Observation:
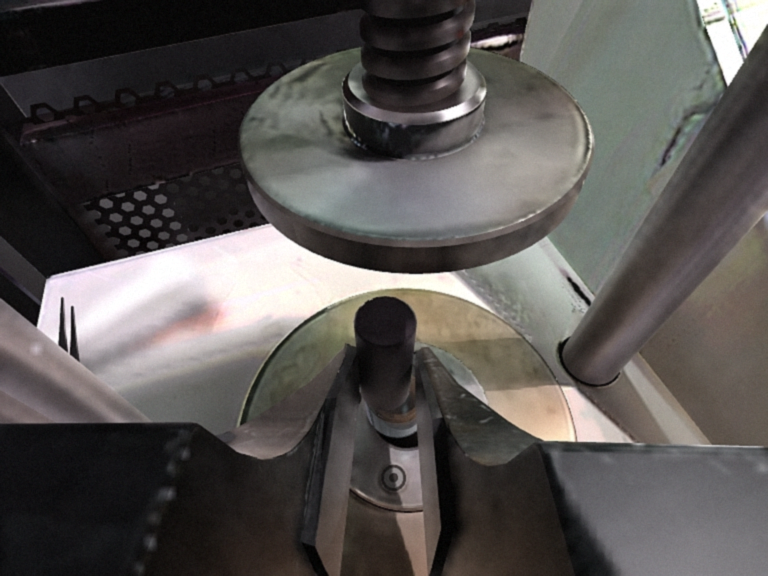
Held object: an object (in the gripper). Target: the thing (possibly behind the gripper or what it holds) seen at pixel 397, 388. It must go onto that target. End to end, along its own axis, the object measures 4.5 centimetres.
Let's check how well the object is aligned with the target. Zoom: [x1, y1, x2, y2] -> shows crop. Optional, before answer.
[300, 300, 470, 470]
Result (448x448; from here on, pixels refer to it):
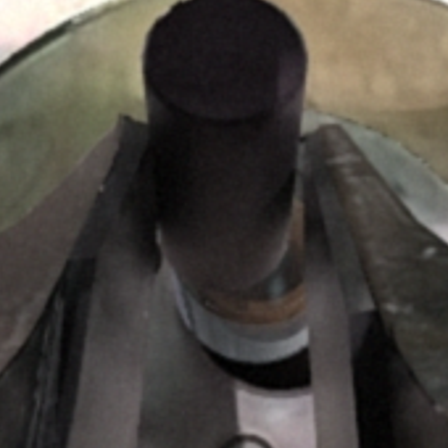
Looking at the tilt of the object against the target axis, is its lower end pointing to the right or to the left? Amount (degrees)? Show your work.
Lower end at (224, 231)
30 mm back along its center line: (224, 122)
If it were straight, that would be at (218, 122)
The difference has a component of 5.8 px to the right
At about 8.55 px/mm, that's 5.8 / 8.55 = 0.7 mm
Its top leans asin(0.7 / 30) = 1° that way, so its lower end points to the left
=> left, 1 degree
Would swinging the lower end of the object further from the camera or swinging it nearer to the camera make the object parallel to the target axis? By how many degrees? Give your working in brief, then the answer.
If it were straight, the object would be seen about 24° from end-on
It's seen about 24° from end-on
Its top leans 24 - 24 = 0°
=> 0 degrees
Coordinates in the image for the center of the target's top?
(256, 233)
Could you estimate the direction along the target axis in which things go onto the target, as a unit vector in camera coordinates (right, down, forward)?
[0.02, 0.61, 0.79]
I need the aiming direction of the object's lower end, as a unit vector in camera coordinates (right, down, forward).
[0.00, 0.61, 0.79]
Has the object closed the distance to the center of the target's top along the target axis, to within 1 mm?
yes
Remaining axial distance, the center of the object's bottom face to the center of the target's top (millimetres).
0.6 mm
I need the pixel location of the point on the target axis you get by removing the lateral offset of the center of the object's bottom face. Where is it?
(256, 232)
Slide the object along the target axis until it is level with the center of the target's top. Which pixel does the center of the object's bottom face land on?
(224, 233)
